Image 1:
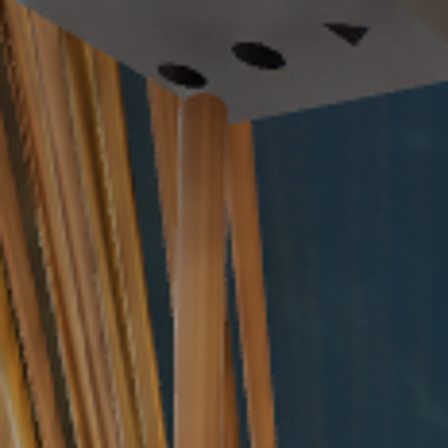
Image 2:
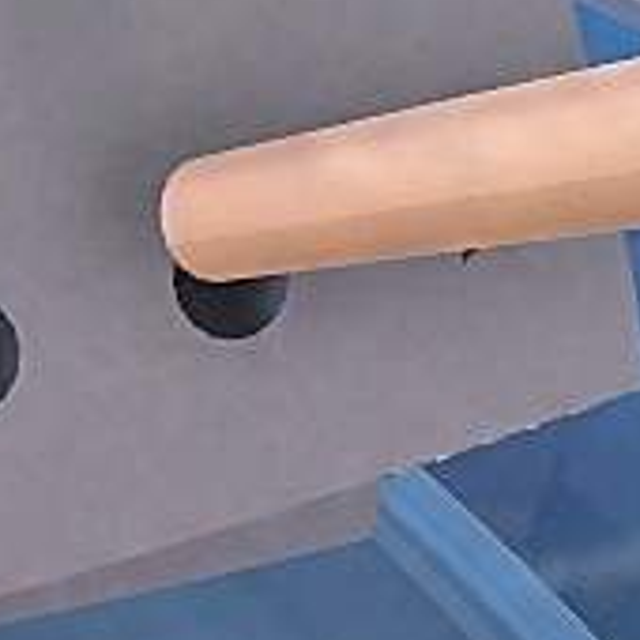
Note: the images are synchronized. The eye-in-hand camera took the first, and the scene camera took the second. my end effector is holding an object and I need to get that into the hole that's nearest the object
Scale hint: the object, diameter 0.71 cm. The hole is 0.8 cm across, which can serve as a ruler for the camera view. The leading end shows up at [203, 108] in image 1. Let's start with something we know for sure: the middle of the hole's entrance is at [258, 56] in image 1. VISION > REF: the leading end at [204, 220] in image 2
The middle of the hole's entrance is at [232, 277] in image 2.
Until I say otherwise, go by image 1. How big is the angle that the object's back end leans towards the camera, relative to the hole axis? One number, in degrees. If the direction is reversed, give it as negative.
19.4
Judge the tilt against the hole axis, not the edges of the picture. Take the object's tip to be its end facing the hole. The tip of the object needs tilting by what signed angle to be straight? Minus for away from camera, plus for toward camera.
+19.4°
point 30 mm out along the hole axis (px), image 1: [209, 268]
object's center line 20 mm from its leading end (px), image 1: [201, 234]
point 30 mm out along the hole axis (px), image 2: [440, 312]
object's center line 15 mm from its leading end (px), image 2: [386, 187]
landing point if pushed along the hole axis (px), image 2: [162, 218]
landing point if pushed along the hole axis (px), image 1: [218, 44]
